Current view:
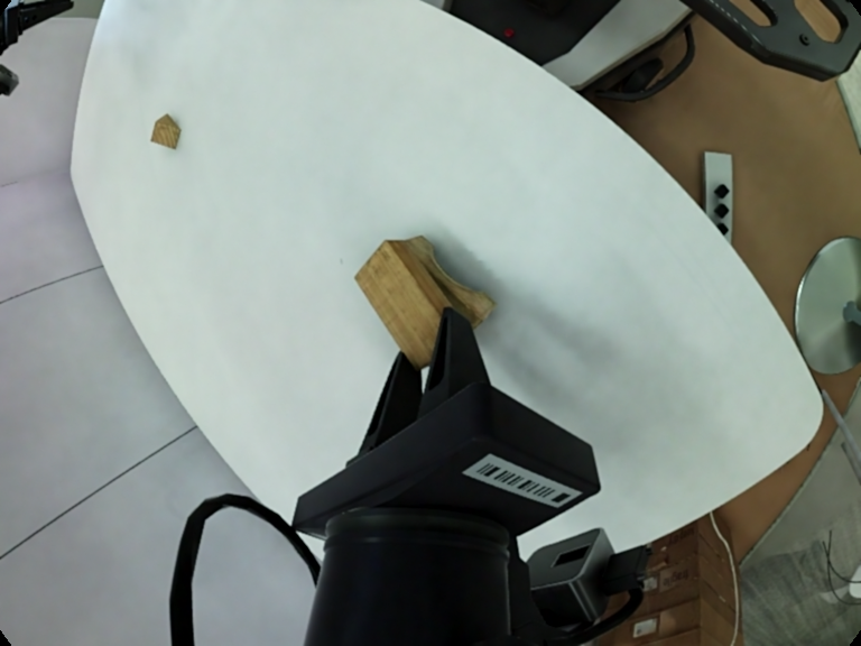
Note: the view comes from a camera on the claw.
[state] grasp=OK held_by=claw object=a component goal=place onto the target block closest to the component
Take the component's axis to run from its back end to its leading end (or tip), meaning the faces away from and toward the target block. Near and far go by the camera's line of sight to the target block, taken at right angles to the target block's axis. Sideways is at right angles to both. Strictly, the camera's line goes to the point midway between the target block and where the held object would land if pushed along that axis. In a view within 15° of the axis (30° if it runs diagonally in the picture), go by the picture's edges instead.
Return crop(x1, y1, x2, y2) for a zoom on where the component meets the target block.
crop(320, 170, 510, 360)
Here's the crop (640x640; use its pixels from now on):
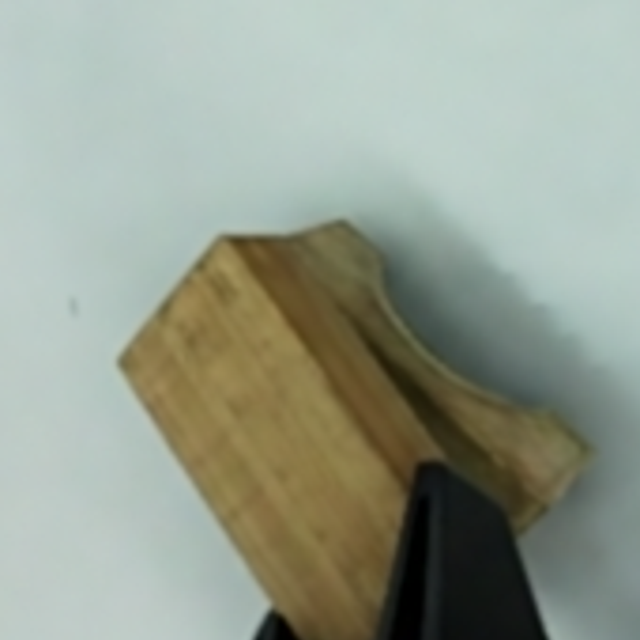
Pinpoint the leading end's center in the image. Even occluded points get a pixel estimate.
(332, 443)
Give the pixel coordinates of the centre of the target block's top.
(349, 434)
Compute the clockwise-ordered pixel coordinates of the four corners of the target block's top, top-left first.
(259, 235), (551, 506), (436, 628), (170, 372)
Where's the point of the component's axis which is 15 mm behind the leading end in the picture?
(272, 456)
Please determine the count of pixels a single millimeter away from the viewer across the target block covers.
5.5
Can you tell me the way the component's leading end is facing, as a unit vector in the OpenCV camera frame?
[0.54, -0.17, 0.83]
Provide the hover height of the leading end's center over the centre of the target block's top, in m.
0.006 m
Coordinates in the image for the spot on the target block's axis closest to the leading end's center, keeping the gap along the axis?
(332, 445)
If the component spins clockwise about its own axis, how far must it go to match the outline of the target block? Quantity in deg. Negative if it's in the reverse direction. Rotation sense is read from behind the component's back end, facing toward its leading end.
-7
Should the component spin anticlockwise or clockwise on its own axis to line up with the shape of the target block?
anticlockwise
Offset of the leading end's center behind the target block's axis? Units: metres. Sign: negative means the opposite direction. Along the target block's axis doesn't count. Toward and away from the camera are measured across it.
0.000
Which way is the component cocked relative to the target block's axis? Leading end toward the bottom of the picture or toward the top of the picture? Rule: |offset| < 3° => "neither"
down
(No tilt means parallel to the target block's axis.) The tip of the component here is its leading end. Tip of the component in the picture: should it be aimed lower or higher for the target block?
higher
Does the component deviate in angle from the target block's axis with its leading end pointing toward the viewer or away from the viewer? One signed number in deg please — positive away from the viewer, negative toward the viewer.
-1
